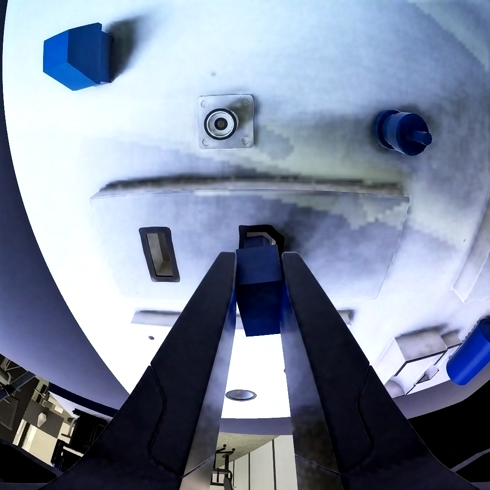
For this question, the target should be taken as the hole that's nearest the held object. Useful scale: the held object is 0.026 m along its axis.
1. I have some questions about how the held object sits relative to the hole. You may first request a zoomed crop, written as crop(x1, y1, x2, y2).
crop(180, 220, 320, 360)
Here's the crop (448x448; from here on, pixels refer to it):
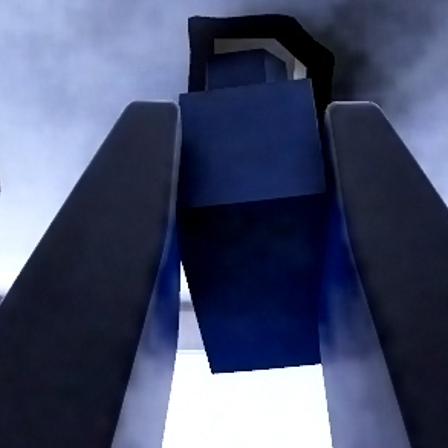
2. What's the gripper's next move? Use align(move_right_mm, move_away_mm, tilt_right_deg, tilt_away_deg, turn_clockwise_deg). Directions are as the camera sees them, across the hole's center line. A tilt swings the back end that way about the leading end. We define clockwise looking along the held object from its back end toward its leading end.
align(0.5, 0.2, 1, -1, 0)
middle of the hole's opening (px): (259, 112)
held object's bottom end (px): (255, 115)
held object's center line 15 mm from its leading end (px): (259, 207)
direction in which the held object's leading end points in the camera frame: [0.02, -0.54, 0.84]
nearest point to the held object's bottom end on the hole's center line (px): (259, 116)
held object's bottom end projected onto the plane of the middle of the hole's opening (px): (254, 111)
